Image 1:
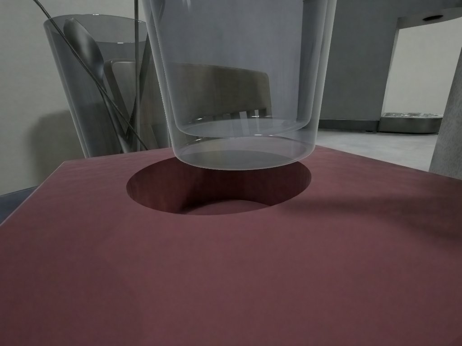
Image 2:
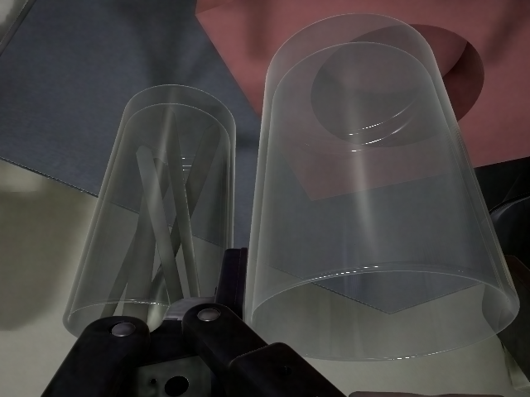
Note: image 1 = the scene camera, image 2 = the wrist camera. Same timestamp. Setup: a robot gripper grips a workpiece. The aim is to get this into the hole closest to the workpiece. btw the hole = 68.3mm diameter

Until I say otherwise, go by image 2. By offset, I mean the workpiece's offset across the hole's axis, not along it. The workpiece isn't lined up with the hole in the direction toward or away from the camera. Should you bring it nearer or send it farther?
Farther

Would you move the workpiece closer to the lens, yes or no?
No

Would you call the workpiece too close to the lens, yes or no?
Yes

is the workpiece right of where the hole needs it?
no

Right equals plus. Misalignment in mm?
-17 mm

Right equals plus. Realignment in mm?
17 mm
